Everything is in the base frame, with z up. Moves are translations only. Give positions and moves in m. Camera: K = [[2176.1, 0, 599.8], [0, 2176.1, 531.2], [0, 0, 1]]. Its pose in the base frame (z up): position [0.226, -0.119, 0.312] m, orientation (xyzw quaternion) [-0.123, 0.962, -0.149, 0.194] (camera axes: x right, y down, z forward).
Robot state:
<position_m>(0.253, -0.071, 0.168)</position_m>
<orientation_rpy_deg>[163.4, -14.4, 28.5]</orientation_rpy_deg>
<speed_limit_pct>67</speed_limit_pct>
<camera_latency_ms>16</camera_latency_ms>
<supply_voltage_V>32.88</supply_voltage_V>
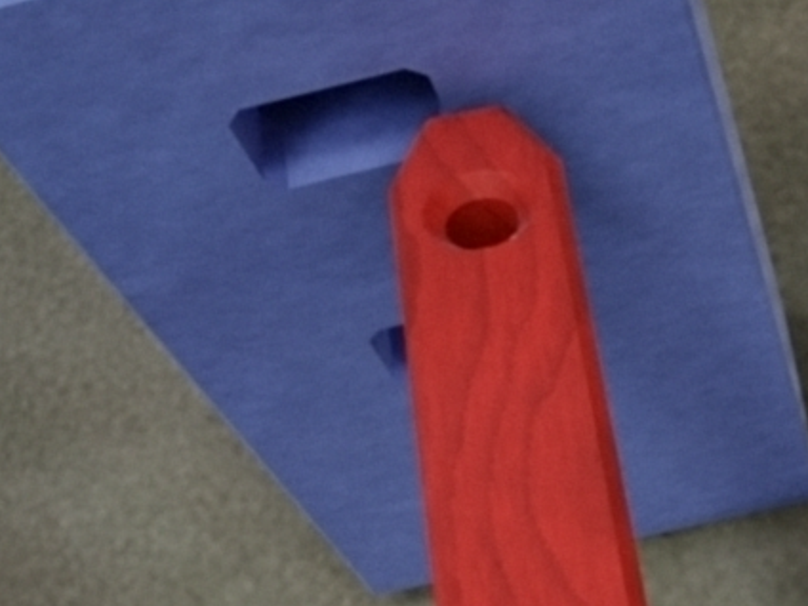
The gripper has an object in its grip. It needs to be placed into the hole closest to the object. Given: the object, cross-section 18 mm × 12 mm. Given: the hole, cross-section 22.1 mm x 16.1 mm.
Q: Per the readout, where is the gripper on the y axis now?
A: -0.071

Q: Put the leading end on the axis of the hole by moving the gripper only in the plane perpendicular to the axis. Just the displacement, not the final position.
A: (0.011, 0.006, 0.005)
